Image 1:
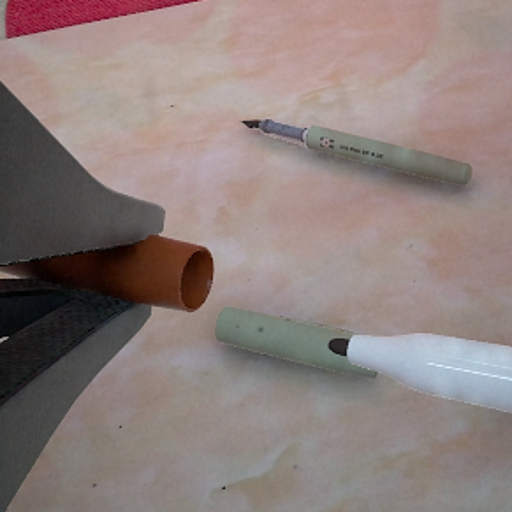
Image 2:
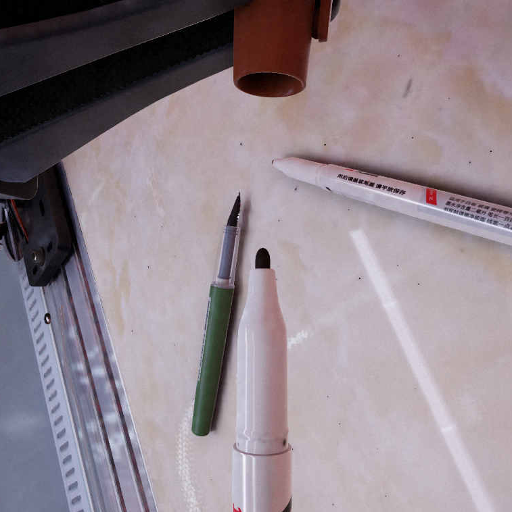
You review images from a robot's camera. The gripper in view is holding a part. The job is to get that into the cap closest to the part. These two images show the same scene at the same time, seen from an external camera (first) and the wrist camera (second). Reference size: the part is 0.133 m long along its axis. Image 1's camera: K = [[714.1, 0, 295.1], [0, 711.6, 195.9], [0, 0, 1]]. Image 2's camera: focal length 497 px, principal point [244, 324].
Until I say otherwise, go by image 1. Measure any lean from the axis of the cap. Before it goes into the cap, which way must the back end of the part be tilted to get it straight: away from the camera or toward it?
The back end must be tilted 3° toward the camera.

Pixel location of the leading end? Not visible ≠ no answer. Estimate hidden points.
[328, 344]

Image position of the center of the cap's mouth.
[197, 279]

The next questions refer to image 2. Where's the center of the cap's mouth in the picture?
[269, 85]

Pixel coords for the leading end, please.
[262, 247]

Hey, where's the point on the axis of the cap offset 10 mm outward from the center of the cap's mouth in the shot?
[265, 155]

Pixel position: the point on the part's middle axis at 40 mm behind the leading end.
[262, 487]

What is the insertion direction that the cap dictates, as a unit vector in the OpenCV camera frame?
[0.06, -0.99, -0.11]

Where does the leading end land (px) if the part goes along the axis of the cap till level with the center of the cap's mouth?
[271, 98]

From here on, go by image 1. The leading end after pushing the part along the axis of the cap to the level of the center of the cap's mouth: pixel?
[191, 312]

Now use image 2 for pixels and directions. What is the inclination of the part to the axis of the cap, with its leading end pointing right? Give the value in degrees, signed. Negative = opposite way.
-3
